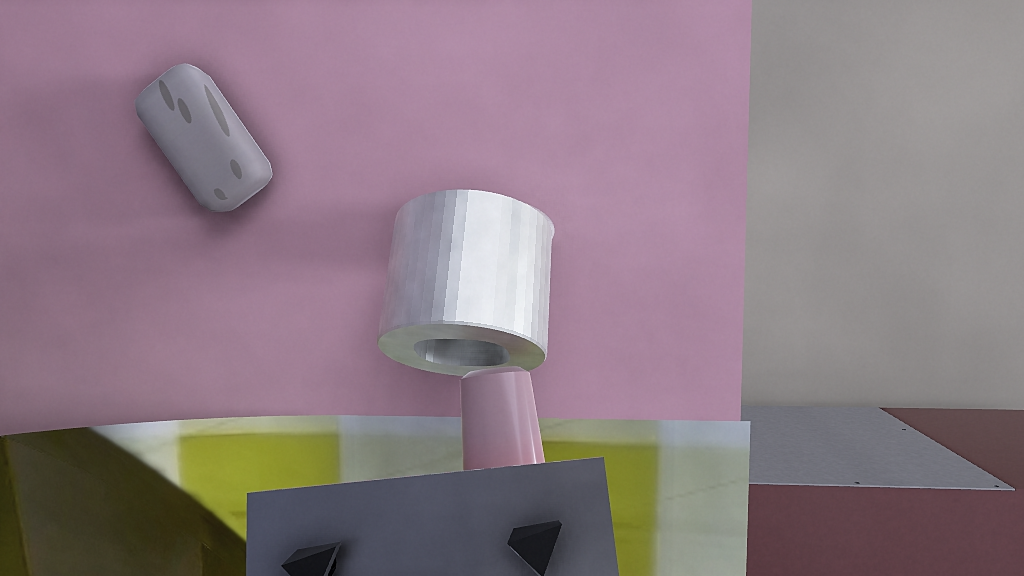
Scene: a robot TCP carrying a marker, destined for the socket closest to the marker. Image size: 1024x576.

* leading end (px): (494, 370)
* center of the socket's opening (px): (462, 353)
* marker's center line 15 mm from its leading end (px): (501, 437)
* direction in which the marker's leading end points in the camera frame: [-0.11, -0.96, 0.24]
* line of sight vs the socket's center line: 72 deg
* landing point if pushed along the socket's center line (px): (495, 351)
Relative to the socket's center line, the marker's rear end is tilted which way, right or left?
right
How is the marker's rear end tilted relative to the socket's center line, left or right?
right
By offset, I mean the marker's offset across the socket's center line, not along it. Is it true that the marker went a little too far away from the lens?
No
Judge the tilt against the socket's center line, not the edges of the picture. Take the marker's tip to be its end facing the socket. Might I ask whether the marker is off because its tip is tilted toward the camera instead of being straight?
Yes
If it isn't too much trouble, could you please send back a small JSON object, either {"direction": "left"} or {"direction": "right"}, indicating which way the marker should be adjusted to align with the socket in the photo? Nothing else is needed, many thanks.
{"direction": "left"}
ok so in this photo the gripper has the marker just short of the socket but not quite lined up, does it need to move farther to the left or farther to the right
farther to the left
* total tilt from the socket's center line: 14 deg
